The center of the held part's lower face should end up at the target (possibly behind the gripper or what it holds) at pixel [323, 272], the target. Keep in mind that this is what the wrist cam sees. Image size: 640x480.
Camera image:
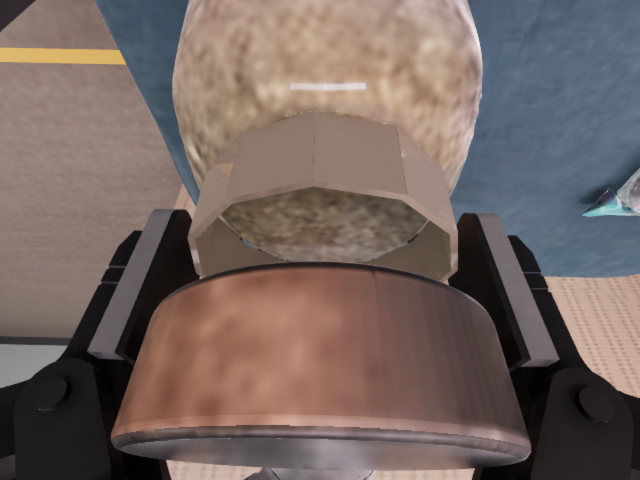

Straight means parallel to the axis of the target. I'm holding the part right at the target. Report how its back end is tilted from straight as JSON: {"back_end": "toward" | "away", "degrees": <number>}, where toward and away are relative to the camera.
{"back_end": "toward", "degrees": 3.2}
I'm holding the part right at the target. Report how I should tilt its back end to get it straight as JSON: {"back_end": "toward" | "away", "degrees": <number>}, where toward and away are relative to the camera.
{"back_end": "away", "degrees": 3.2}
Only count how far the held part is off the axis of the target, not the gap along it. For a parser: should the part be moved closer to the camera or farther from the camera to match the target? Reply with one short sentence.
It should be moved closer to the camera.
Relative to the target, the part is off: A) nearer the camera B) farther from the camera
B
